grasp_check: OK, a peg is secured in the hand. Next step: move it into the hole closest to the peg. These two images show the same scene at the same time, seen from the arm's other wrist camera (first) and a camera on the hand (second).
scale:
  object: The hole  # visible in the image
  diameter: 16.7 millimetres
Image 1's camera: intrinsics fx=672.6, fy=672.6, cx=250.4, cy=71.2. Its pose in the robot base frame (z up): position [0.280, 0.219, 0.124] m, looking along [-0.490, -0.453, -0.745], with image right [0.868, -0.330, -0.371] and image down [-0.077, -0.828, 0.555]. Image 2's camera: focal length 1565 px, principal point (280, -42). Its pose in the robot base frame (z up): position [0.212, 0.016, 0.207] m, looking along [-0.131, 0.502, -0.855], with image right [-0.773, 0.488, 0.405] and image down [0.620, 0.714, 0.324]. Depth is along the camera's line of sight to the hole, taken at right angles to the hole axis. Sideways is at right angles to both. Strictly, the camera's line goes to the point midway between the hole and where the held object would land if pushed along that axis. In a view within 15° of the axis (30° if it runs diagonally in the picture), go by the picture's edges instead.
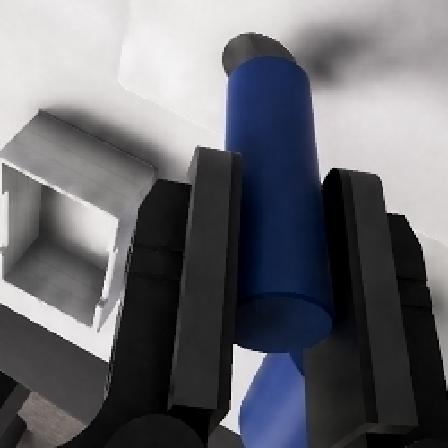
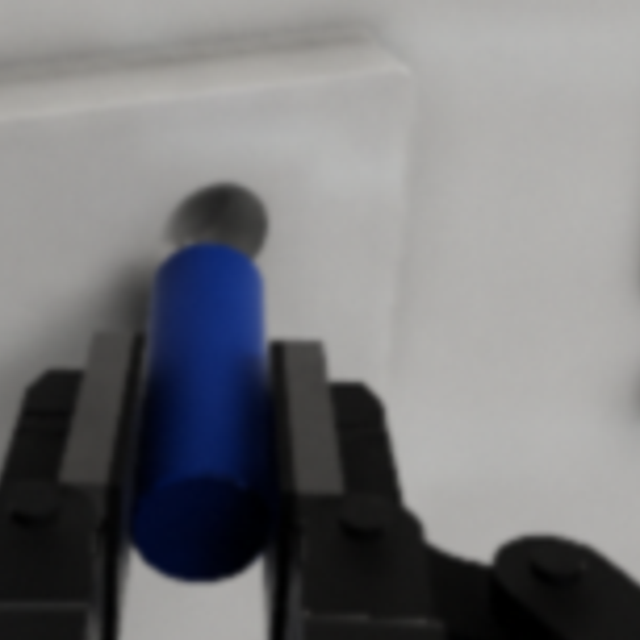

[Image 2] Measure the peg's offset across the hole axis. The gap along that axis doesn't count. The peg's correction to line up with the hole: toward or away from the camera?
Toward
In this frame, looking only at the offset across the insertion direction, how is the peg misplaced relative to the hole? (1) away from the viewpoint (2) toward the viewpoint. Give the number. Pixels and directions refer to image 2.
1
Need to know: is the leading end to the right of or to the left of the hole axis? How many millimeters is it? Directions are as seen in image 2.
left, 5.3 mm
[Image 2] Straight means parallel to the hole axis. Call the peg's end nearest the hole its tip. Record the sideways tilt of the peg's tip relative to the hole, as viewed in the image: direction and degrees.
Right, 19°
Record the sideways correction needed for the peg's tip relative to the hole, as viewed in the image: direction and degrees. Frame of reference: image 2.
Left, 19°
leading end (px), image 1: (268, 86)
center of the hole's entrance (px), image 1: (259, 68)
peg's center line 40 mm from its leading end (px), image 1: (274, 269)
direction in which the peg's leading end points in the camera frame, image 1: [0.00, -0.65, 0.76]
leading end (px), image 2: (208, 290)
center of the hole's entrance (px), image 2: (214, 236)
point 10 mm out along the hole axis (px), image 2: (240, 269)
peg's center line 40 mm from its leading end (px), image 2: (202, 477)
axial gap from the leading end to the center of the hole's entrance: 8.0 mm
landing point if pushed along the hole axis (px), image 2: (188, 262)
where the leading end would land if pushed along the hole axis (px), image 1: (282, 64)
